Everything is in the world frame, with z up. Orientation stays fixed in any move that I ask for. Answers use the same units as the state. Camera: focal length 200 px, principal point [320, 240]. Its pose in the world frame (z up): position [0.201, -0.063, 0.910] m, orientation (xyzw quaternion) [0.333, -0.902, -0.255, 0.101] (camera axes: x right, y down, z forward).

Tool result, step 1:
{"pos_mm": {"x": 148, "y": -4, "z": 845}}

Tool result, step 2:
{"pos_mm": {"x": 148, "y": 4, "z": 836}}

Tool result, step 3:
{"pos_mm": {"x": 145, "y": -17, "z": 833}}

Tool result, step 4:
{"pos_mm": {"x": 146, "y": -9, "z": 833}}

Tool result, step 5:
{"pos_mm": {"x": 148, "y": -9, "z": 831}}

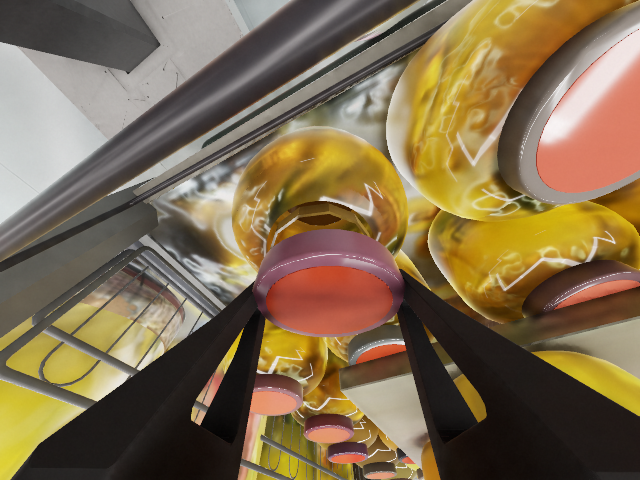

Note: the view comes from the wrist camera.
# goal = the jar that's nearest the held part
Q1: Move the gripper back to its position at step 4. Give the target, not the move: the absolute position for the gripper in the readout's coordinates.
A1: {"x": 146, "y": -9, "z": 833}

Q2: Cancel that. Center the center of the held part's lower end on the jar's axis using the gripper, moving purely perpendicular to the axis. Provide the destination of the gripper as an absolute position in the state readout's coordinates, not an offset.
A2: {"x": 152, "y": -9, "z": 831}
